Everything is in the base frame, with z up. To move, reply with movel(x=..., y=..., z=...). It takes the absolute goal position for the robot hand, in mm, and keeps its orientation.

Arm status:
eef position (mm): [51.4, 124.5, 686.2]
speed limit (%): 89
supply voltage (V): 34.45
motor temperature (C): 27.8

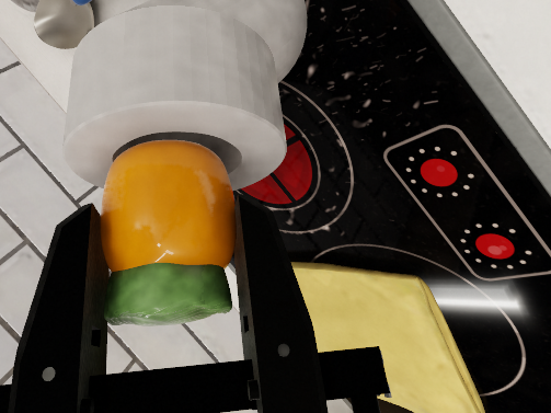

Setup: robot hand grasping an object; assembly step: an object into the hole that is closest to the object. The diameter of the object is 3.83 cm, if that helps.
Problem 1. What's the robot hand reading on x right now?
51.4
